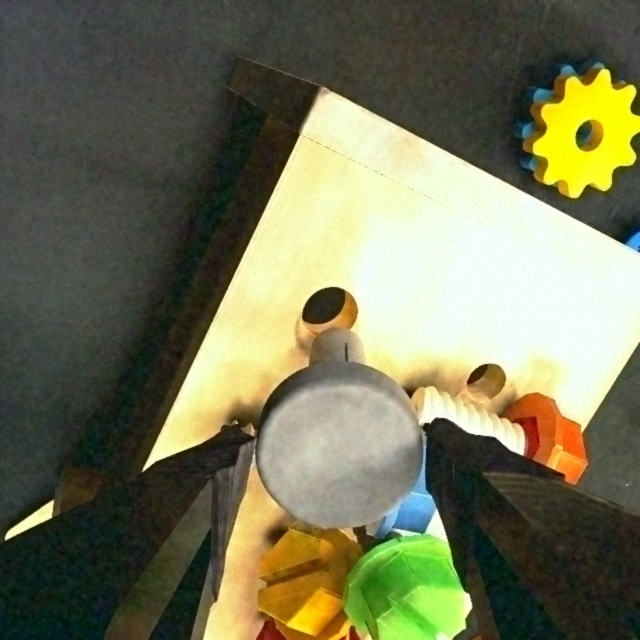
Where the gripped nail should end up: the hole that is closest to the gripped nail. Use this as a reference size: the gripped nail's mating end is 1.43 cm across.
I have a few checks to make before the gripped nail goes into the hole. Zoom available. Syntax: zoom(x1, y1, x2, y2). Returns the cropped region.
zoom(260, 270, 470, 480)
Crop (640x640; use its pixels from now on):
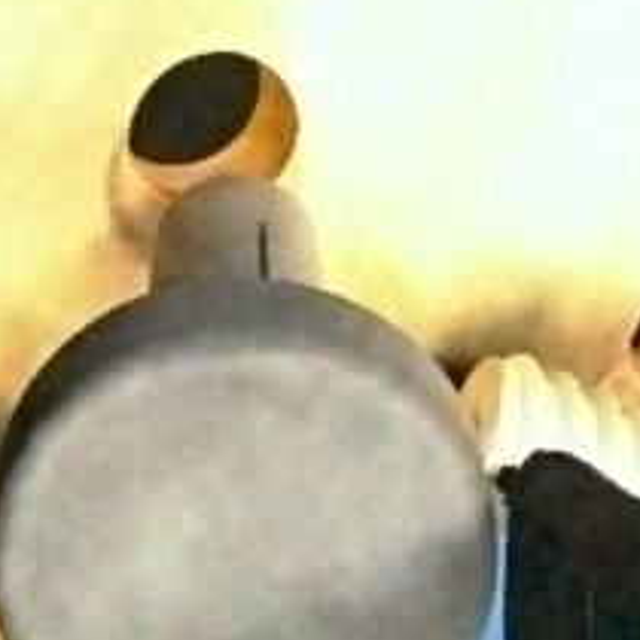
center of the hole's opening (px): (213, 134)
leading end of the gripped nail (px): (236, 250)
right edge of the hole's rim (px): (298, 126)
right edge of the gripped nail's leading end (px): (319, 249)
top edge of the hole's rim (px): (214, 51)
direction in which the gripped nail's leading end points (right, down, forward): [0.02, -0.33, 0.94]
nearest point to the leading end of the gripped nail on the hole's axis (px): (244, 177)
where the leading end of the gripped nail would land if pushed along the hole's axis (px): (206, 205)

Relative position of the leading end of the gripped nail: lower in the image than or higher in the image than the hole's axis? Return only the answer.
lower

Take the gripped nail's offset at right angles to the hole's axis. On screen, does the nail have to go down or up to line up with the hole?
Up

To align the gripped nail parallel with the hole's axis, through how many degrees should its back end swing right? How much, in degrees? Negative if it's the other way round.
15.4

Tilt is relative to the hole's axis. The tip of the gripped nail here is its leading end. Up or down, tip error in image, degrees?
Down 3.2°
